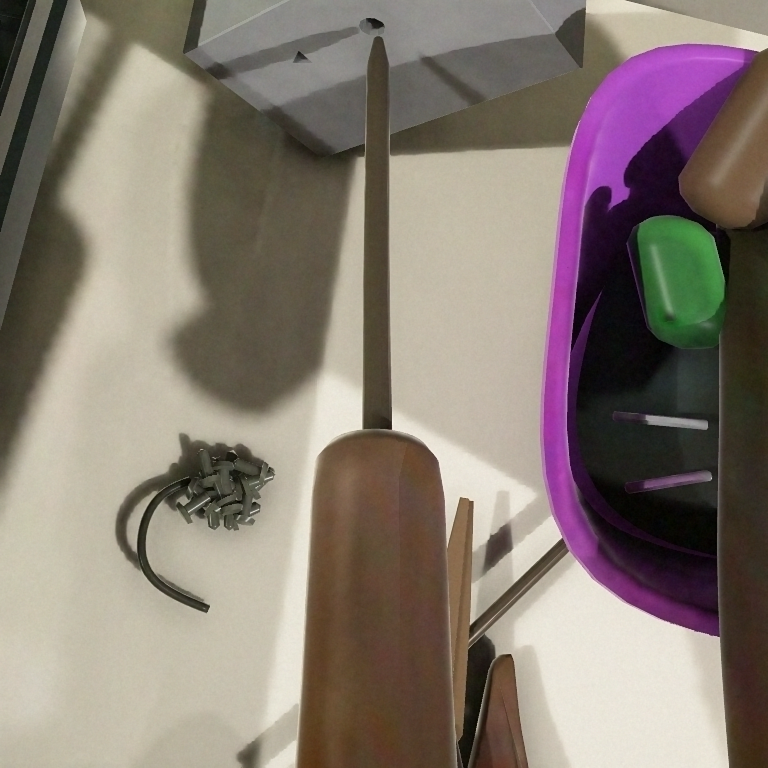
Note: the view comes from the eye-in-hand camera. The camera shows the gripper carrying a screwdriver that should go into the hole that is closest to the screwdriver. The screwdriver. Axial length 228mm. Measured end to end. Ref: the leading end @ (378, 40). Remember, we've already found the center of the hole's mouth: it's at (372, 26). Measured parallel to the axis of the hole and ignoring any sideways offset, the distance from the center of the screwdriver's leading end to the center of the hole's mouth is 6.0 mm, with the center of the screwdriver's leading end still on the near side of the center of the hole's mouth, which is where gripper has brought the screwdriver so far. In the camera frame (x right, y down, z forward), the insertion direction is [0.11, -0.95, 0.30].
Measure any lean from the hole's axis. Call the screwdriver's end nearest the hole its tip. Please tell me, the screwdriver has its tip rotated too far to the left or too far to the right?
Too far to the left.
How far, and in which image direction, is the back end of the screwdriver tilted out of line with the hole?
5° to the right
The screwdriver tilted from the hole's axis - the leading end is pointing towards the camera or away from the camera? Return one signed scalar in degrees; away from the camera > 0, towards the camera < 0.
+11
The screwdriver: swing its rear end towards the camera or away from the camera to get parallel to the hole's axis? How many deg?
away, 11°
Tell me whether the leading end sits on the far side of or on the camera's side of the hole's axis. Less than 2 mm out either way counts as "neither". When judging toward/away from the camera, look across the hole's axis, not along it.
camera's side
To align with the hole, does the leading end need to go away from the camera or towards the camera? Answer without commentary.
away
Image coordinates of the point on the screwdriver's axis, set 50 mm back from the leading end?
(377, 203)
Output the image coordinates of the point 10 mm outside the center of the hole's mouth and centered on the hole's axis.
(367, 61)
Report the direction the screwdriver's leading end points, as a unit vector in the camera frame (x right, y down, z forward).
[0.00, -0.88, 0.48]
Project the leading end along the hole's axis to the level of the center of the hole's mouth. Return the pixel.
(381, 19)
